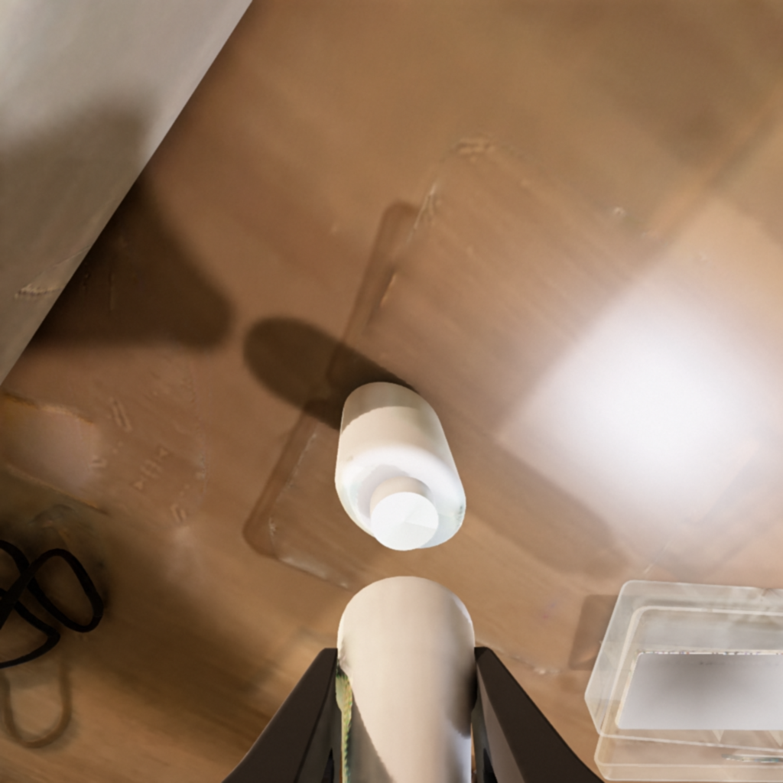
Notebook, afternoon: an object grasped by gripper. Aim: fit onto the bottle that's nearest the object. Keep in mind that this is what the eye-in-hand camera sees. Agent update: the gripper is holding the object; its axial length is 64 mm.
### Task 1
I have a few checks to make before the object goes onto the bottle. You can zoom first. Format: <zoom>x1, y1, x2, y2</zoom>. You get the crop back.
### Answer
<zoom>180, 323, 640, 783</zoom>
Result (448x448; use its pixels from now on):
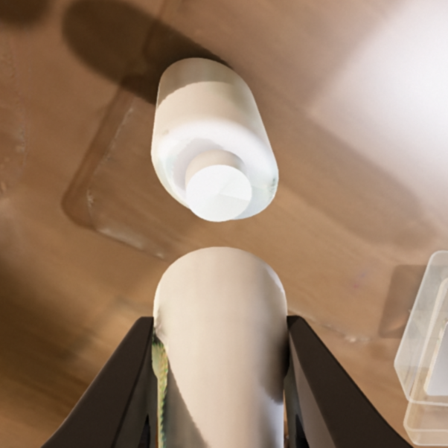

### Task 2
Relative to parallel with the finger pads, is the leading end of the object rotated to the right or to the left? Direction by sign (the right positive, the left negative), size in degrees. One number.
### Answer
+1

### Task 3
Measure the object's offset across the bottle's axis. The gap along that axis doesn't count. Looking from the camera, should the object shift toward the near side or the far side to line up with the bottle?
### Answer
Near side

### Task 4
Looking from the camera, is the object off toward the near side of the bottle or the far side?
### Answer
Far side

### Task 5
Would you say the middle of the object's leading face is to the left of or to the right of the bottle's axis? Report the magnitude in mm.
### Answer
2 mm left

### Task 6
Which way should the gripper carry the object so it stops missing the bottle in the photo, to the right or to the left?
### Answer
It should carry it to the right.

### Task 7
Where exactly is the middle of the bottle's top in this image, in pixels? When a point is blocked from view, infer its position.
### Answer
(218, 194)

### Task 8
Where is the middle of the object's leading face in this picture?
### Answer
(220, 298)

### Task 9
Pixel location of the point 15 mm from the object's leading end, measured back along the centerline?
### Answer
(219, 364)

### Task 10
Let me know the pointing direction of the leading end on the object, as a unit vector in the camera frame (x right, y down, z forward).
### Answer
[0.03, -0.33, 0.94]

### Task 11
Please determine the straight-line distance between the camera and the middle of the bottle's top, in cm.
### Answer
14.0 cm

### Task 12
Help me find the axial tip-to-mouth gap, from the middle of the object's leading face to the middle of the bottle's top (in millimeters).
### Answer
32

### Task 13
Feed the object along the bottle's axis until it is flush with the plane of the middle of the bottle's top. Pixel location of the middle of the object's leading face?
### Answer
(211, 204)

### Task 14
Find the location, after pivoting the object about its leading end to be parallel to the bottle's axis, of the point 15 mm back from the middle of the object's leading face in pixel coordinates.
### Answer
(226, 363)

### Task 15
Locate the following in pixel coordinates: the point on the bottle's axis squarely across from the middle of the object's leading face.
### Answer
(229, 285)
